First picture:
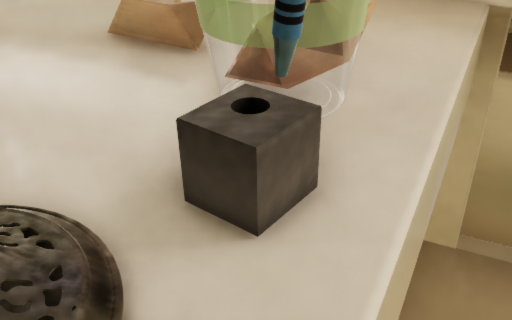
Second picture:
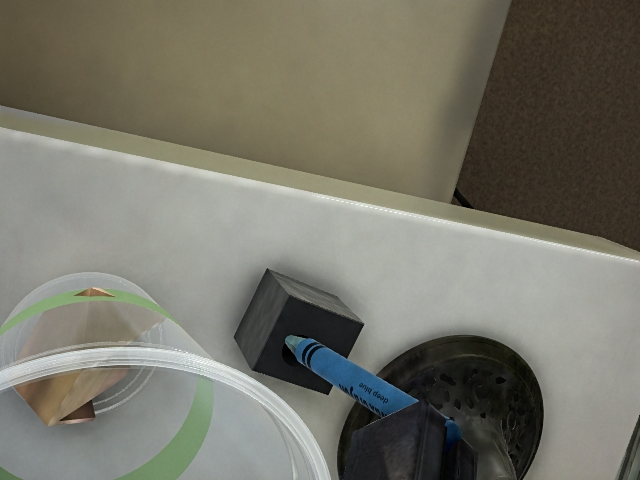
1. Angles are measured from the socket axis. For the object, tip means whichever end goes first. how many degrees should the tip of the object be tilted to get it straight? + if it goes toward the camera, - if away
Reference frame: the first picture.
+9°
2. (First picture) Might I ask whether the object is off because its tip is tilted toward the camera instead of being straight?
No
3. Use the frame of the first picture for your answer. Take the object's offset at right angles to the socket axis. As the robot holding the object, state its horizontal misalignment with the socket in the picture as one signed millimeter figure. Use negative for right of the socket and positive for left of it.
-8.7 mm
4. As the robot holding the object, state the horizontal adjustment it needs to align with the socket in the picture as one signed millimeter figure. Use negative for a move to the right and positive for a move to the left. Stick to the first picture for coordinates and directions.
+8.7 mm
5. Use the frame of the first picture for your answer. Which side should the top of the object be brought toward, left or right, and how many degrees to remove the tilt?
Left, 6°
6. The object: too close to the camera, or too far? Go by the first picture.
Too far
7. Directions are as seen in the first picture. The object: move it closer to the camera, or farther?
Closer
